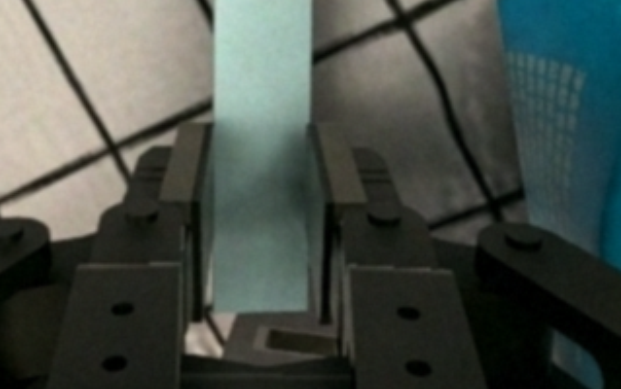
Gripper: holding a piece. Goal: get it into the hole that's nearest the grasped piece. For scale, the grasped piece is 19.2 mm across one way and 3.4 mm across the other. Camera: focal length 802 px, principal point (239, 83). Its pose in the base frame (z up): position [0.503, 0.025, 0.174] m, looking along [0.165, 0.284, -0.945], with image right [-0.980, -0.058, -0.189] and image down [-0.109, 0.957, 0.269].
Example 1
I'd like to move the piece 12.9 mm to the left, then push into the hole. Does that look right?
No. That move goes the wrong way. Tilt the piece's tail end 12° toward the viewer, pivoting on its leading end. Turn it 16° clockwise, as seen from its tail end. Move the piece 12.9 mm to the right. Then guide it straight in.

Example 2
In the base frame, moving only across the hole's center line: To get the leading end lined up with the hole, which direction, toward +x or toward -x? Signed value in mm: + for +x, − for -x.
-12.8

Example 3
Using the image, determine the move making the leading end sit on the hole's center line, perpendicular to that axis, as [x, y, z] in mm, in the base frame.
[-12.8, -0.5, -1.7]

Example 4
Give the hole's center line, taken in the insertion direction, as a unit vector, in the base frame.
[-0.04, 1.00, 0.00]

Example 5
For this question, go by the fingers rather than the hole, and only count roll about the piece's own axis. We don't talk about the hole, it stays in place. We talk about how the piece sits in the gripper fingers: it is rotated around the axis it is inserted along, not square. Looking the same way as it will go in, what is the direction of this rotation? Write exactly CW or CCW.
CCW

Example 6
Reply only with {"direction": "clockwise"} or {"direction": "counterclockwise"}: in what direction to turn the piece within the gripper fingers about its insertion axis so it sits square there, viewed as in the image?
{"direction": "clockwise"}

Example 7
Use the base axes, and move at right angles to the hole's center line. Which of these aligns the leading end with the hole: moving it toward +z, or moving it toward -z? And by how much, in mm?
1.7 mm -z

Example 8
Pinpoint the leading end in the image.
(259, 309)

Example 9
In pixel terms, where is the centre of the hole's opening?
(322, 345)

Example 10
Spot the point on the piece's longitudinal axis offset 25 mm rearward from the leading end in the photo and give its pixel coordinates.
(261, 187)

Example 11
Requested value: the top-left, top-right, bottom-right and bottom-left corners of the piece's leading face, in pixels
(212, 307), (305, 304), (308, 310), (213, 313)

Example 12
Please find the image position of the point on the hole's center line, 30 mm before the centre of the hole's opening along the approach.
(329, 211)

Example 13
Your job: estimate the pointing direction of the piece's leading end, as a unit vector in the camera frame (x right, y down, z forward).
[-0.01, 1.00, 0.08]

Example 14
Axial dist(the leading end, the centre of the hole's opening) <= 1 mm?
no

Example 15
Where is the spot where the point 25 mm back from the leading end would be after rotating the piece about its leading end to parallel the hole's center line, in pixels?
(263, 195)

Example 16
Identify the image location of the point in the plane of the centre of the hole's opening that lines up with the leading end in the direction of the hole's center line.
(258, 342)

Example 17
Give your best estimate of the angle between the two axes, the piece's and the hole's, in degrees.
12

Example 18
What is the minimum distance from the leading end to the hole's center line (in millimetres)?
12.9
